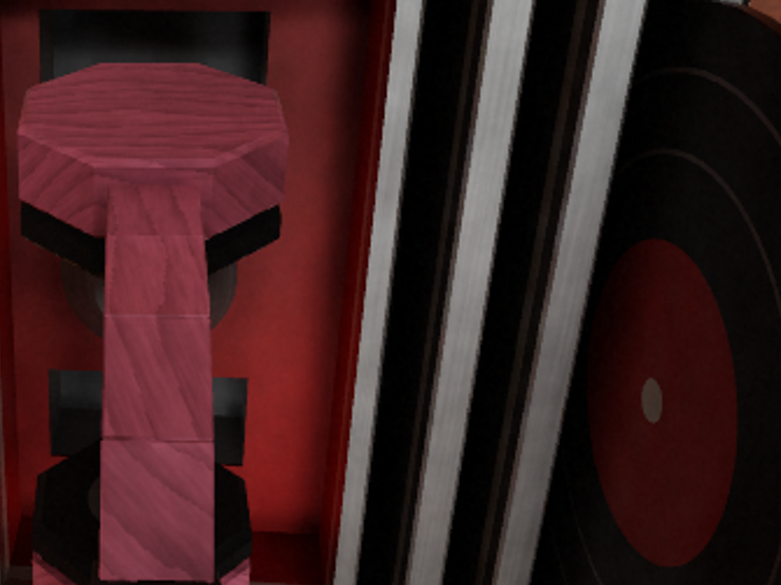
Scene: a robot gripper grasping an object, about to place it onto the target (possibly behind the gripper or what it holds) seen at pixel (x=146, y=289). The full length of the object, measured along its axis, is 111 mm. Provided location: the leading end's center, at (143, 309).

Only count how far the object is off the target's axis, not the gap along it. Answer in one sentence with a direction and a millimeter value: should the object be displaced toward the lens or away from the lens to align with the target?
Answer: It should be displaced 1.7 mm toward the lens.

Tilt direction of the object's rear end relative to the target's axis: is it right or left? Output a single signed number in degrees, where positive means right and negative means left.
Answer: +4

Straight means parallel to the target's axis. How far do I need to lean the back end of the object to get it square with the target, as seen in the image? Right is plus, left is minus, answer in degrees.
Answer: -4°

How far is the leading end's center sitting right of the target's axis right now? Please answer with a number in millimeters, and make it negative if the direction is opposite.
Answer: -0.1

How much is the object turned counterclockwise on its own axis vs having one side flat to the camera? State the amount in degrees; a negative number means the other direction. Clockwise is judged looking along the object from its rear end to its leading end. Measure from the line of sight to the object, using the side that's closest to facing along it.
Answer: -2

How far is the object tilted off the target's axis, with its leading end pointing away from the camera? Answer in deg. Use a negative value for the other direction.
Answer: -3

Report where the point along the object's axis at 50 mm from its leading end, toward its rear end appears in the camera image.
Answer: (146, 463)

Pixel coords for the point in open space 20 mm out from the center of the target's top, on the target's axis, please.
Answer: (140, 336)

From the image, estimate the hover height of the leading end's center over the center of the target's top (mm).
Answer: 5.6 mm

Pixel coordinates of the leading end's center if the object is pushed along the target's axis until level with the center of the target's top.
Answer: (144, 297)
